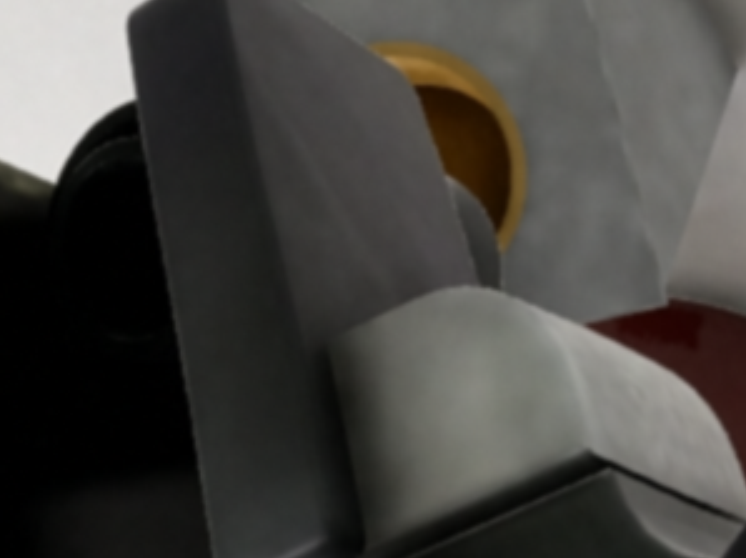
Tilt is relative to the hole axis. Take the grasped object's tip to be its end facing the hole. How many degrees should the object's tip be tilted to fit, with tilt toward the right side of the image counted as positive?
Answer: -23°
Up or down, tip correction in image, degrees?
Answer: Up 2°
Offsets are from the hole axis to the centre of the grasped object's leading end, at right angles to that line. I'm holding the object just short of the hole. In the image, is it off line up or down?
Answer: down
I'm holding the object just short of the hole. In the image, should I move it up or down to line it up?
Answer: up
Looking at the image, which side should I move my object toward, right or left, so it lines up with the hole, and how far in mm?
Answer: Left, 4.7 mm
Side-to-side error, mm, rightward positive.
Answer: 4.7 mm
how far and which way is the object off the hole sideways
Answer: 4.7 mm right
